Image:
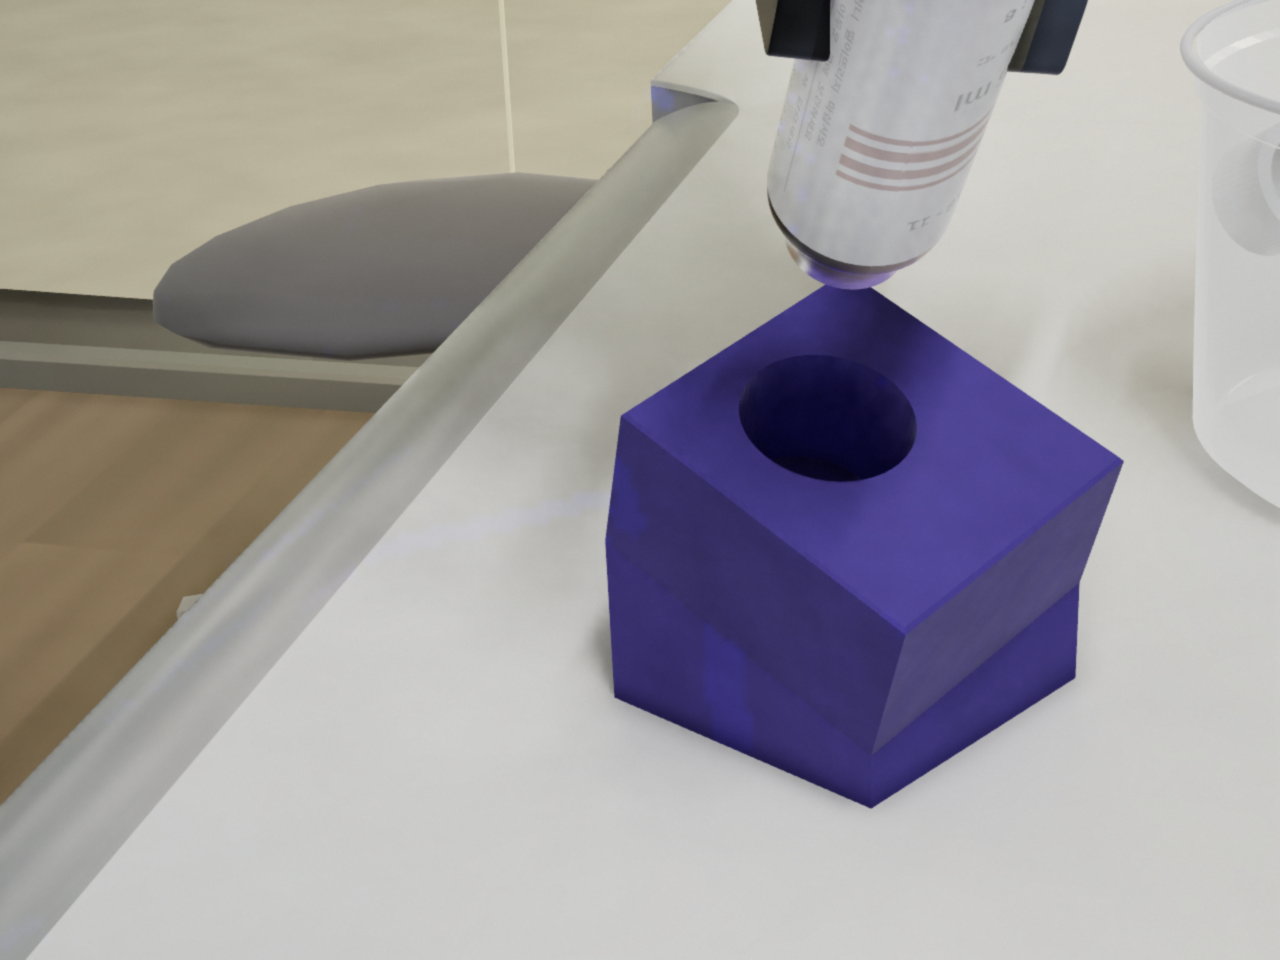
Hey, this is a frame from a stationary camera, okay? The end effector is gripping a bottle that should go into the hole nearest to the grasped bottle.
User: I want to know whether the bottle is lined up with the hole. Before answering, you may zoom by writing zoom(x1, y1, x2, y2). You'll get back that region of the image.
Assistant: zoom(440, 0, 1220, 780)
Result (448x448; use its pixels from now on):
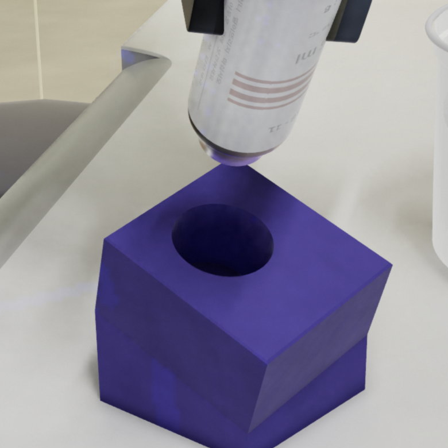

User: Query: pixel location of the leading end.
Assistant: (233,136)

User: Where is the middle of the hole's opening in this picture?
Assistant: (222,239)

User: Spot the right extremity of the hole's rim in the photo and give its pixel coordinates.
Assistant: (273,250)

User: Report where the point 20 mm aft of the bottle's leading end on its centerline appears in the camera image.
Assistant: (250,81)

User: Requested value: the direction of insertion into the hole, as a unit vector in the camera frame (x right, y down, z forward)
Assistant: [-0.10, 0.69, 0.72]

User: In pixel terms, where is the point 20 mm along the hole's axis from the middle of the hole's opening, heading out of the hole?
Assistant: (236,176)

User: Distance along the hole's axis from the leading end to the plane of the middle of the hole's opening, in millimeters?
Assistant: 28.3 mm

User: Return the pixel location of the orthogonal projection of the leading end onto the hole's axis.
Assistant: (242,149)

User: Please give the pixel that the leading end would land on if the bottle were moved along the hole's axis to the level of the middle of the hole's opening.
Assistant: (213,226)

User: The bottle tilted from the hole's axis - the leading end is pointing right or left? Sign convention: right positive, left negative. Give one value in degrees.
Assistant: -3

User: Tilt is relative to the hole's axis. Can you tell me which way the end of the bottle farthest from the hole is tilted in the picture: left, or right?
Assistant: Right

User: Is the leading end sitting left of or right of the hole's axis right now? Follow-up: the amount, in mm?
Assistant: 2.7 mm left

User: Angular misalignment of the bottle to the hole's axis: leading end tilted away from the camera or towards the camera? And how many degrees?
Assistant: 14° away

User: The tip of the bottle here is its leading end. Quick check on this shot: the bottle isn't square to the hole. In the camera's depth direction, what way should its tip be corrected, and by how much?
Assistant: Toward the camera, 14°

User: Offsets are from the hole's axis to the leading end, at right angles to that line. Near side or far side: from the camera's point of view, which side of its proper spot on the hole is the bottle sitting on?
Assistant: Far side
